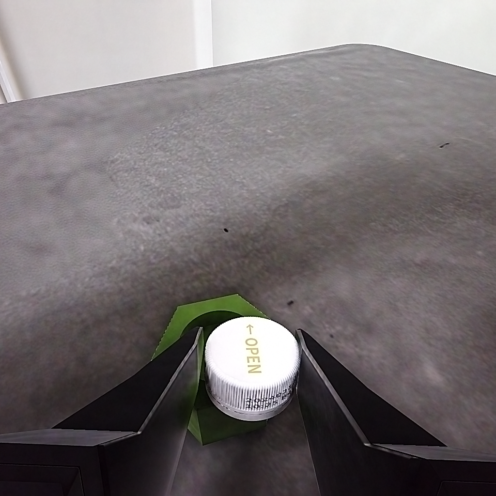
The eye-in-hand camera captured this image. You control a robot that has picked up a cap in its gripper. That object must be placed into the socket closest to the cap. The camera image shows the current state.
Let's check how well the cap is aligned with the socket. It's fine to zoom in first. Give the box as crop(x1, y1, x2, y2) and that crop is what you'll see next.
crop(120, 206, 410, 496)
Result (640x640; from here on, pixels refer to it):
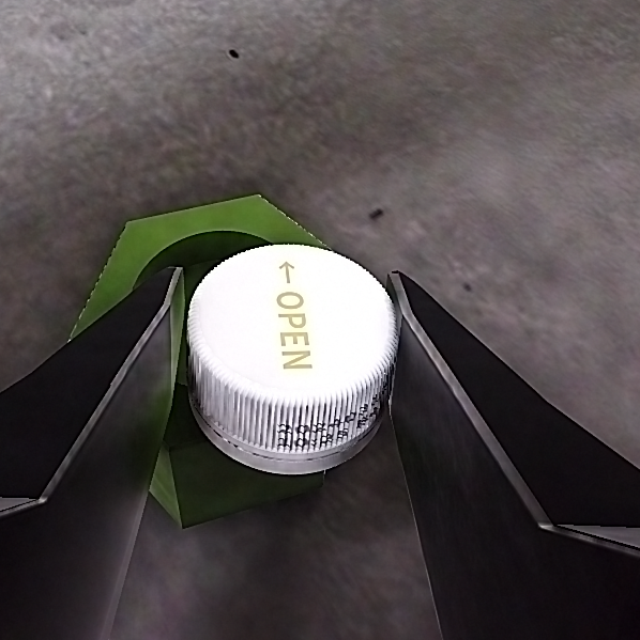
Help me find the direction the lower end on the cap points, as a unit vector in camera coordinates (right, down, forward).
[-0.06, 0.86, 0.51]
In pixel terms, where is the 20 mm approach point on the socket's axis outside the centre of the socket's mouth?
(215, 230)
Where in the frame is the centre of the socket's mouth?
(219, 303)
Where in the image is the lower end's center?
(287, 383)
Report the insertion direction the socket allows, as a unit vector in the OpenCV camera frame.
[-0.02, 0.74, 0.67]
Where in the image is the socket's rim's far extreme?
(221, 230)
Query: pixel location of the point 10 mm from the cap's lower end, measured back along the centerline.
(291, 337)
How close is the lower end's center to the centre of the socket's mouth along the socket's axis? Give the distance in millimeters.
5.7 mm
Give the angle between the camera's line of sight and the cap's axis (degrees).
39
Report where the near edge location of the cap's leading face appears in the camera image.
(294, 475)
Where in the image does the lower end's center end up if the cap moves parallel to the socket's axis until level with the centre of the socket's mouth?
(286, 401)
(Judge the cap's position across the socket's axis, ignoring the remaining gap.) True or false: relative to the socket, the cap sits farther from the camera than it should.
False
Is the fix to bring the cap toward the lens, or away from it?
Away from the lens, 17.9 mm.
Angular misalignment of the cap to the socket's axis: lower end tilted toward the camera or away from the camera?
toward
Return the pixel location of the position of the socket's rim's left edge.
(128, 305)
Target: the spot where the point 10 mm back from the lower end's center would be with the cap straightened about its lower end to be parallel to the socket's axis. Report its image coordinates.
(289, 348)
